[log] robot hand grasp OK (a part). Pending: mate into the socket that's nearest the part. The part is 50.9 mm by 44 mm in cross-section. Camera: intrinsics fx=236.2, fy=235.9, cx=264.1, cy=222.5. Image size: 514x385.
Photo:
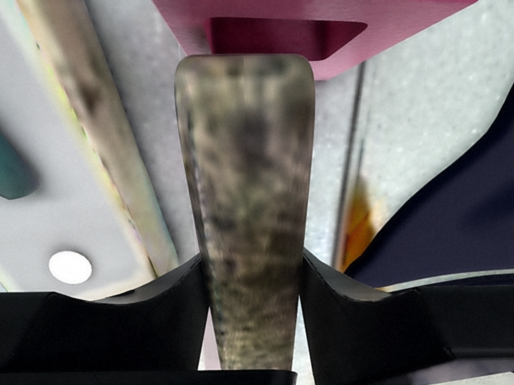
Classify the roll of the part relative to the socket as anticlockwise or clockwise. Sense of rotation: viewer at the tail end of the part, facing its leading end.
anticlockwise
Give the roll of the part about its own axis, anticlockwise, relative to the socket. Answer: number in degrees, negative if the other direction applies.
7
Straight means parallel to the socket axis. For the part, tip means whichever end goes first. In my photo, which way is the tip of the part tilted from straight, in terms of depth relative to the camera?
Toward the camera
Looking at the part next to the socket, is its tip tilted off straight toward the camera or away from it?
Its tip is tilted off toward the camera.
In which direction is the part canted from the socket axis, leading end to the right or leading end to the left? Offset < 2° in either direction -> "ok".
ok
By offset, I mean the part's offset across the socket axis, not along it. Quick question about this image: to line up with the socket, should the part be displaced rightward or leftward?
It should be displaced rightward.
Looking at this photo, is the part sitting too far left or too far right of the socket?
It's sitting too far left.
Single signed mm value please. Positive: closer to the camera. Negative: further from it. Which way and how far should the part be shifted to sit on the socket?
-3
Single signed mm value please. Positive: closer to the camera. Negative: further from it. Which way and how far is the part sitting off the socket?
3
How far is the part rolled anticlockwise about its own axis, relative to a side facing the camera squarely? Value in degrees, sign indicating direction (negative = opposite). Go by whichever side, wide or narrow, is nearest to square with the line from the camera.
3
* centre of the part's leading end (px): [246, 57]
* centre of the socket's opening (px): [278, 44]
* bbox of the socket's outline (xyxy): [200, 15, 375, 61]
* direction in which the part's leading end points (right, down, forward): [-0.01, -0.86, -0.51]
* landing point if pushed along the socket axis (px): [245, 43]
